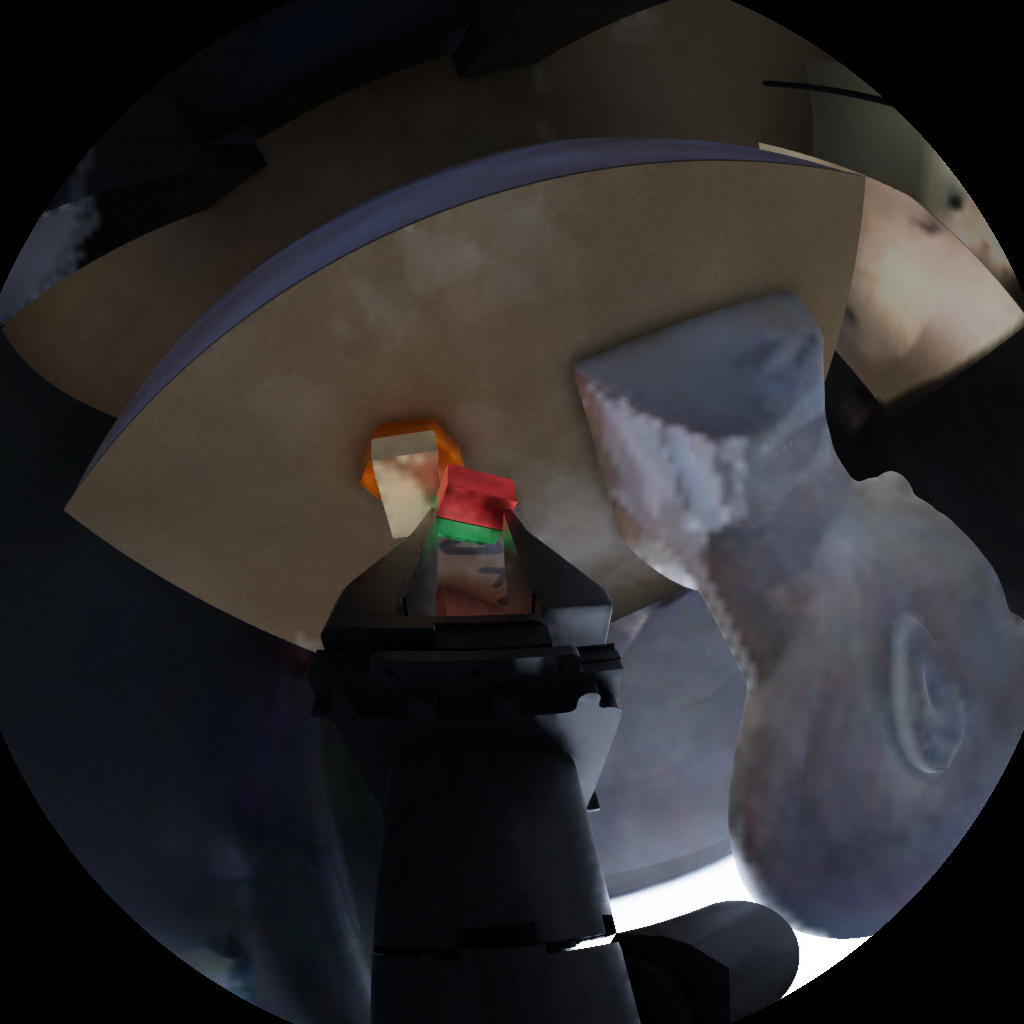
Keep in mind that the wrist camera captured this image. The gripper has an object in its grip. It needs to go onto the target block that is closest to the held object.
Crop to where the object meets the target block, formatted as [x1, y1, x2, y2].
[250, 330, 610, 690]
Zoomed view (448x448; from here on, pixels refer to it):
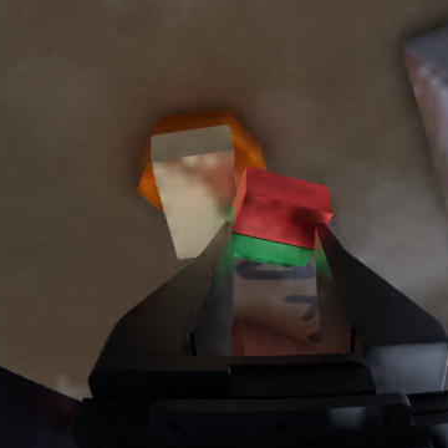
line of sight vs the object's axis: 39 degrees
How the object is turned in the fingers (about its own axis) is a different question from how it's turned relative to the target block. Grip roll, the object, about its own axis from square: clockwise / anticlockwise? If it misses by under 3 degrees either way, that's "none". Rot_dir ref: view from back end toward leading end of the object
clockwise
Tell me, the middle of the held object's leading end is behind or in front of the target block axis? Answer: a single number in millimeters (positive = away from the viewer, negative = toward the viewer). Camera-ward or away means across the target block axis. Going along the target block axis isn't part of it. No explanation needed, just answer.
-1.7
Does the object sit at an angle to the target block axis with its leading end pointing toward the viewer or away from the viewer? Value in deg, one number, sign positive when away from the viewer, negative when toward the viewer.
10
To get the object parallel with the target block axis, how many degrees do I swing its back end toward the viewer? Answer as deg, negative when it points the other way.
-10
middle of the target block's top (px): (201, 211)
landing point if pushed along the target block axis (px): (273, 195)
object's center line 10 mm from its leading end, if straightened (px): (280, 224)
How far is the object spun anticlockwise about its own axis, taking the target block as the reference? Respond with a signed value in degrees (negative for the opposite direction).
-20
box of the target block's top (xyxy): [149, 149, 243, 261]
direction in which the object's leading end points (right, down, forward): [-0.12, -0.67, 0.74]
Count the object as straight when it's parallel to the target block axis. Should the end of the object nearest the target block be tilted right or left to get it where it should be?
left
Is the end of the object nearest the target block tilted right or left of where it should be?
right
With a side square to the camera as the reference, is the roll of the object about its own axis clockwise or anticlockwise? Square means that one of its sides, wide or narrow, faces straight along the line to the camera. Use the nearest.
clockwise
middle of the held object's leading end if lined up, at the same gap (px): (202, 221)
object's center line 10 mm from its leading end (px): (276, 222)
